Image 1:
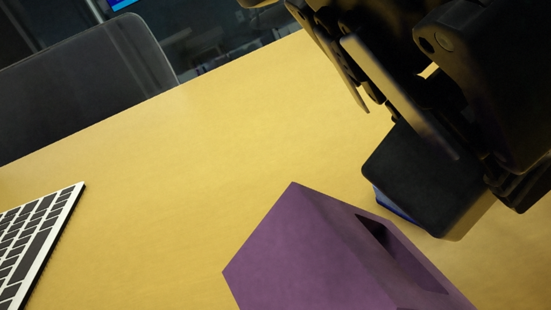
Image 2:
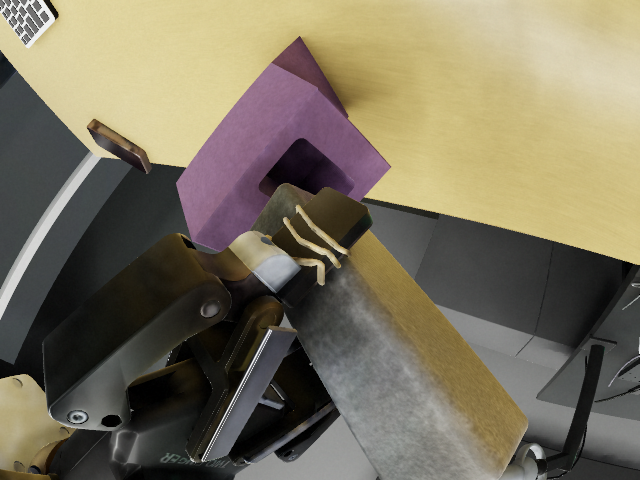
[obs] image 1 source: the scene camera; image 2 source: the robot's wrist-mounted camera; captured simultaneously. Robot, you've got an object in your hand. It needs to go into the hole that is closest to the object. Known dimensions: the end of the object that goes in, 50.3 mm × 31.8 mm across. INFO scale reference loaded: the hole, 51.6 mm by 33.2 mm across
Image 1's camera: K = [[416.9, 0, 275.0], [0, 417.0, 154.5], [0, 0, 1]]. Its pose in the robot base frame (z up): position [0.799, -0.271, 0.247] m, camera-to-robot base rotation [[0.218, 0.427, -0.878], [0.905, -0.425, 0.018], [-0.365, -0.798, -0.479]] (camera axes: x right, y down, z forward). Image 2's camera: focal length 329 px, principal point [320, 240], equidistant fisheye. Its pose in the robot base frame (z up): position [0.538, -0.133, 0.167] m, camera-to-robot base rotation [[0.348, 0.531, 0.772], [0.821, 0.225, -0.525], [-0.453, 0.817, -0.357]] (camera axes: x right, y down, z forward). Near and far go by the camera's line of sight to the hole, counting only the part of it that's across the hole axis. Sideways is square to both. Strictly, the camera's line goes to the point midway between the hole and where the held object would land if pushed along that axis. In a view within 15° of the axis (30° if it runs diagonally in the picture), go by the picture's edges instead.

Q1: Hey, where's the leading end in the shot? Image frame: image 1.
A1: [404, 207]
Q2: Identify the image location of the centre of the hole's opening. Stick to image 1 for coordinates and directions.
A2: [400, 252]
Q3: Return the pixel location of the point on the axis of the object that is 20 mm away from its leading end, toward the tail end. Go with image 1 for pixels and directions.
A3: [432, 174]
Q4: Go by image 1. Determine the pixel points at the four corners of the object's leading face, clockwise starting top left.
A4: [356, 171], [382, 182], [454, 244], [434, 240]
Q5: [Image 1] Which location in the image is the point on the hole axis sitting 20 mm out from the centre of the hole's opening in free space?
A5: [427, 222]
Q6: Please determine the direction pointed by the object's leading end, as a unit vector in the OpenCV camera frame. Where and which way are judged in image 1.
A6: [-0.57, 0.79, 0.23]
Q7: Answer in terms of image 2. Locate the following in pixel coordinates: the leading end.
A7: [302, 222]
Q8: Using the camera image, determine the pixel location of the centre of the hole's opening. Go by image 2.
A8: [310, 185]
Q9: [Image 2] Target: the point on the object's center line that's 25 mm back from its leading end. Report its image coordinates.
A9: [327, 257]
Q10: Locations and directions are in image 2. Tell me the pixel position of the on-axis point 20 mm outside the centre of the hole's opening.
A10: [329, 206]
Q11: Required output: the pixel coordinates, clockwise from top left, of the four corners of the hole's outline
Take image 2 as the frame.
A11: [300, 134], [357, 183], [319, 226], [254, 188]
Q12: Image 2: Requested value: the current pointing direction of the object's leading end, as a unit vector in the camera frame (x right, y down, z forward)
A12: [-0.45, -0.62, 0.64]
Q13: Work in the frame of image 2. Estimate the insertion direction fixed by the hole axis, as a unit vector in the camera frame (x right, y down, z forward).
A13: [-0.47, -0.62, 0.63]
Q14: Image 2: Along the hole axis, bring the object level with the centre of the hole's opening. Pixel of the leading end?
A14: [285, 199]
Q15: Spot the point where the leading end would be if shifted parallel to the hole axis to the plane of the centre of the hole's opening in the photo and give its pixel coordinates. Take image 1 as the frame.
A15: [377, 238]
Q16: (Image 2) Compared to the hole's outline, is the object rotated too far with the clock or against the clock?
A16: against
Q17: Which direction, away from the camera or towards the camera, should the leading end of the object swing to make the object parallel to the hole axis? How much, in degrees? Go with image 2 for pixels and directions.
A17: 1° towards
